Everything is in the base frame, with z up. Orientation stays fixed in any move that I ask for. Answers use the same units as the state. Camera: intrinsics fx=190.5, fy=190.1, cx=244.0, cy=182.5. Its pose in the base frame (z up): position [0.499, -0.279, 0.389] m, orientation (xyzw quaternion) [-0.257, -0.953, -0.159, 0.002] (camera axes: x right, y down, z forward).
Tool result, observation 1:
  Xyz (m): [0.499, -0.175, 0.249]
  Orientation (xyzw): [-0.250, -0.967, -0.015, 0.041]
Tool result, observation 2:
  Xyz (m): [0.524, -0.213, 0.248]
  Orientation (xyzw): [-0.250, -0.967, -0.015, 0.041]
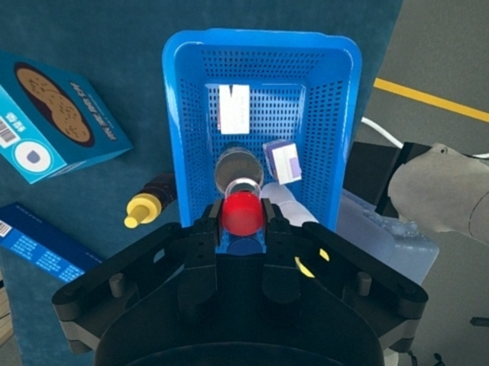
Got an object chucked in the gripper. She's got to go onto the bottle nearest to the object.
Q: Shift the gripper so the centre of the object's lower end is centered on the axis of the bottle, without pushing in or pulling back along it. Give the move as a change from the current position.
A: [-0.003, 0.001, 0.000]
